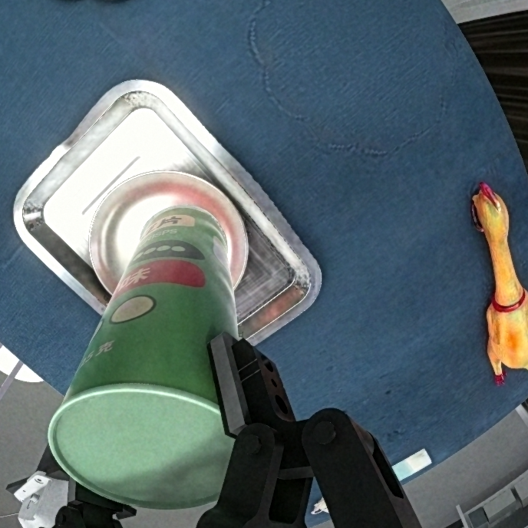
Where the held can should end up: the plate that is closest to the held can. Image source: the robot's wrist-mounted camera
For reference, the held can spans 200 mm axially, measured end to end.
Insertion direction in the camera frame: [0.06, -0.42, 0.91]
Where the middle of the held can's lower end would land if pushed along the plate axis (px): [184, 242]
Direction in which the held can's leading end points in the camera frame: [0.04, -0.40, 0.91]

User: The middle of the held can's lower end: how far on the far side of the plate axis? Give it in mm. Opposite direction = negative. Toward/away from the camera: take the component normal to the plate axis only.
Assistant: -12.8

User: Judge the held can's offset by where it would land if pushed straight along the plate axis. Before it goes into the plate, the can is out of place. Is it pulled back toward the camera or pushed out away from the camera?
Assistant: Pulled back

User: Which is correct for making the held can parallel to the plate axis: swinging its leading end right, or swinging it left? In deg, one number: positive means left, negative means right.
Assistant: -0.9
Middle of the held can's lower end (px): [183, 247]
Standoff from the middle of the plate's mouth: 11.5 mm

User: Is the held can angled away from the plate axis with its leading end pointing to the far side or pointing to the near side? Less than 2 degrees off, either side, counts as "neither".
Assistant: neither

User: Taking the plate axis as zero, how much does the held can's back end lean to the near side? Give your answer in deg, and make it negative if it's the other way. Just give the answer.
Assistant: 1.0
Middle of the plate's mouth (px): [166, 251]

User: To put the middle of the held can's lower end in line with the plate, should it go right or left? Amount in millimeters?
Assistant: 13.0 mm left

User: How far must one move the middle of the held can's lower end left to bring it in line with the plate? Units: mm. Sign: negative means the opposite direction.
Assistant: 13.0
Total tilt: 1.3 degrees
